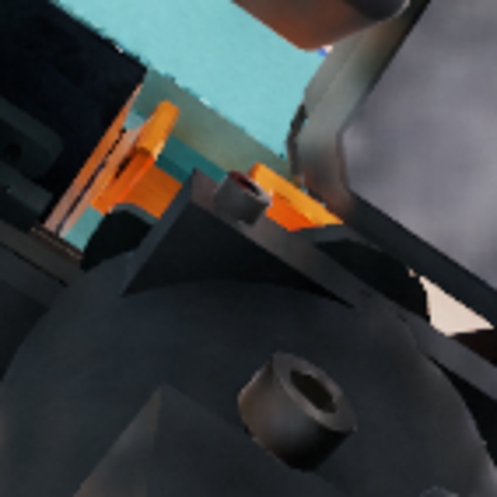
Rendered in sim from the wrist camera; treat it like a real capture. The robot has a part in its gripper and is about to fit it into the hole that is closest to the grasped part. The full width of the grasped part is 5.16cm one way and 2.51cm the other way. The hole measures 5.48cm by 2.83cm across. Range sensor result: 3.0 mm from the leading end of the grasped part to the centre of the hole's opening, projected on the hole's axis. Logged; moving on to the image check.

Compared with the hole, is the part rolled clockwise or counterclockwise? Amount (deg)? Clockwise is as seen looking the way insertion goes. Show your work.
Across its leading end, its midline runs from (140, 127) to (317, 246)
Matched to the hole, that would run from (141, 127) to (317, 247)
So it's rolled about 0°
Answer: 0 deg
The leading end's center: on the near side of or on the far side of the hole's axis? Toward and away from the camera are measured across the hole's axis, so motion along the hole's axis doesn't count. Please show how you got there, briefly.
Leading end at (231, 188), hole at (179, 188)
Gap along the axis ≈ 3.0 mm
Pushed straight in, it lands at (234, 180)
Its miss has a component of 31.0 px to the near side
Scale that way ≈ 2.79 px/mm
Offset = 31.0 / 2.79 = 11.1 mm
Answer: Near side
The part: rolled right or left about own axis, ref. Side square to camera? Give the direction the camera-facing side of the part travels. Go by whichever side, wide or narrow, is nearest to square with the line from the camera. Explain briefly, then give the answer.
Across its leading end, its midline runs from (140, 127) to (317, 246)
Square to the camera, that would run from (131, 146) to (332, 230)
So it's rolled about 16° right
Answer: Right
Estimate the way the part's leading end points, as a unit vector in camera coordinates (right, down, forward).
[0.32, -0.67, 0.67]
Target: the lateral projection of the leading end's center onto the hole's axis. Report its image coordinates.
(175, 196)
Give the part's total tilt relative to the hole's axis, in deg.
1 deg
